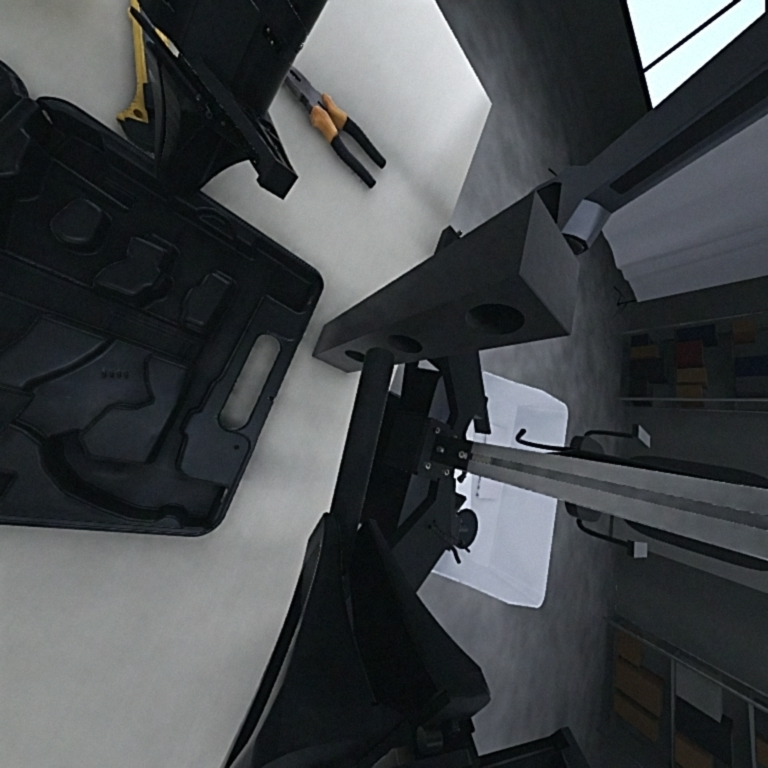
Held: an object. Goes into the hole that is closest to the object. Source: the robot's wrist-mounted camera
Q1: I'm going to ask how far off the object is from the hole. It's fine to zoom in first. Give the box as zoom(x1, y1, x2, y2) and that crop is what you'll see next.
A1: zoom(300, 280, 480, 460)
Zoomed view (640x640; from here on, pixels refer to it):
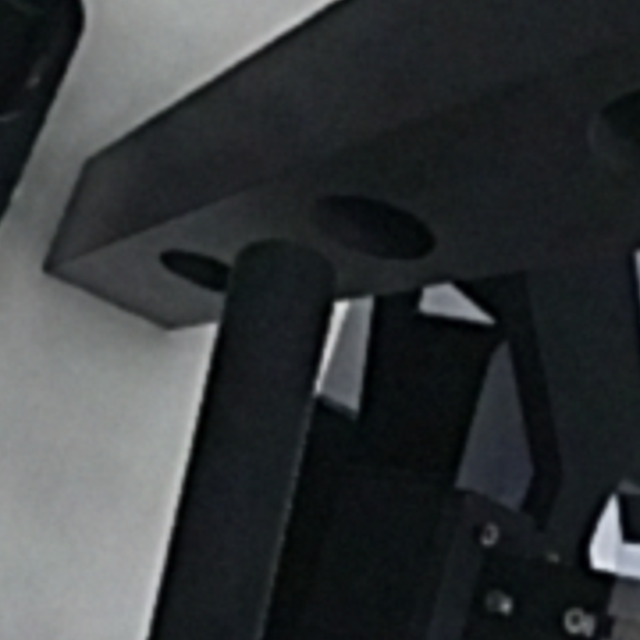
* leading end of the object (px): [287, 267]
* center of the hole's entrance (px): [371, 229]
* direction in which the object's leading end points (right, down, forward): [0.18, -0.86, 0.47]
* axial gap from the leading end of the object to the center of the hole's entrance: 13 mm
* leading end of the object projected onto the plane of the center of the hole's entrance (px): [305, 211]
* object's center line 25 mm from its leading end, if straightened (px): [250, 379]

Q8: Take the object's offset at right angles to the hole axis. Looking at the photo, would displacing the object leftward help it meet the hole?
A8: No

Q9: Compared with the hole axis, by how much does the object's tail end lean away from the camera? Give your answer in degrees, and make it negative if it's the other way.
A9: -14

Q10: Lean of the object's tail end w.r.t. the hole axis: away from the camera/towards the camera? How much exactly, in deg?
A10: 14° towards

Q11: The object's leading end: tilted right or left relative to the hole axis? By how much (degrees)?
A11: 5° left

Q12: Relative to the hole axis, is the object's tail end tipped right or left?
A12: right
